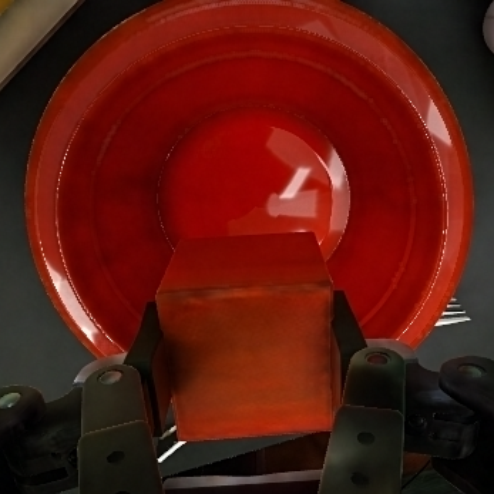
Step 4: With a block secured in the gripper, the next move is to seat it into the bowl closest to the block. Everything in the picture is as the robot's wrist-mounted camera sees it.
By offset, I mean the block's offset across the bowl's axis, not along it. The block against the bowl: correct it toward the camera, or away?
toward the camera
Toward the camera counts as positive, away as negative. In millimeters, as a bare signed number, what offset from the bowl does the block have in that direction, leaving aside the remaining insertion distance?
-13.3
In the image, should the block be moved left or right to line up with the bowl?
Right
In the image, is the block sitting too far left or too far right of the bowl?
Left
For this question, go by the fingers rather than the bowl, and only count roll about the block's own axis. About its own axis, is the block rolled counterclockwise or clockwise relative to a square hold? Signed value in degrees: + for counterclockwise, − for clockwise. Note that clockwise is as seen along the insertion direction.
1
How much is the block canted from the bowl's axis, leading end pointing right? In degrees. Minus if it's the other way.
0
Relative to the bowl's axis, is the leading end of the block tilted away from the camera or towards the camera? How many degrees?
Away, 1°
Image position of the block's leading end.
(251, 298)
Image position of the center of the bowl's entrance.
(255, 238)
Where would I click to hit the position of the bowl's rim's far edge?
(258, 393)
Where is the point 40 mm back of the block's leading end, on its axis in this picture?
(251, 356)
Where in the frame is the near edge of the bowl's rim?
(251, 27)
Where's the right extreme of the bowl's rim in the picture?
(439, 235)
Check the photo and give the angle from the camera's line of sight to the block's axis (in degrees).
24°
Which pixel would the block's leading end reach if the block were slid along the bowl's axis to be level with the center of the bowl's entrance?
(251, 269)
